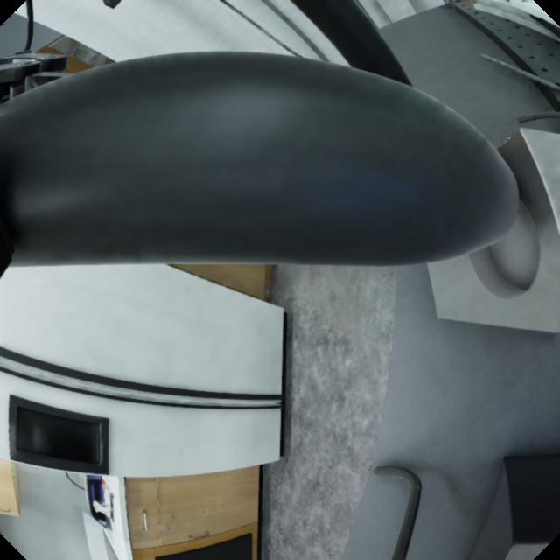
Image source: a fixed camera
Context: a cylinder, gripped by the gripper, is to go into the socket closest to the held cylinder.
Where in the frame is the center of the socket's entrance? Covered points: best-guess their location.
[498, 243]
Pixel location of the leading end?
[485, 200]
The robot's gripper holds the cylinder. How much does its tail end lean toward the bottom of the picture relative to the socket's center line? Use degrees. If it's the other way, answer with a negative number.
-13
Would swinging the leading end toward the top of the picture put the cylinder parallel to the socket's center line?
Yes
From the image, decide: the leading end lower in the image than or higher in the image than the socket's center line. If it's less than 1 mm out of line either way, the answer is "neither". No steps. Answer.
Higher
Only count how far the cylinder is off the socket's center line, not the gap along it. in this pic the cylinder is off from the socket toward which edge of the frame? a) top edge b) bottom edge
a
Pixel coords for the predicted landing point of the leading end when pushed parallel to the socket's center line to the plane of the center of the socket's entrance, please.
[496, 199]
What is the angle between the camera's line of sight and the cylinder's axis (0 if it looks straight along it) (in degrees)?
38
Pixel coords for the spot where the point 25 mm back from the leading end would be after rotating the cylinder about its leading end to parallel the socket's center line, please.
[412, 211]
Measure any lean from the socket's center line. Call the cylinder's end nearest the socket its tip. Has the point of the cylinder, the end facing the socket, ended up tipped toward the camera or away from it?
Away from it
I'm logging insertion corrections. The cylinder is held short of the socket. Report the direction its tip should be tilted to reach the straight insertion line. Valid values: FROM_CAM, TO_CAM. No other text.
TO_CAM
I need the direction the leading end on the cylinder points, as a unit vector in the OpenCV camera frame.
[0.99, 0.01, 0.16]
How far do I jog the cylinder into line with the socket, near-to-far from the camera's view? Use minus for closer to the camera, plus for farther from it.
+3 mm
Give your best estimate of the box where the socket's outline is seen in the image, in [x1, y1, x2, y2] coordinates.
[466, 186, 539, 299]
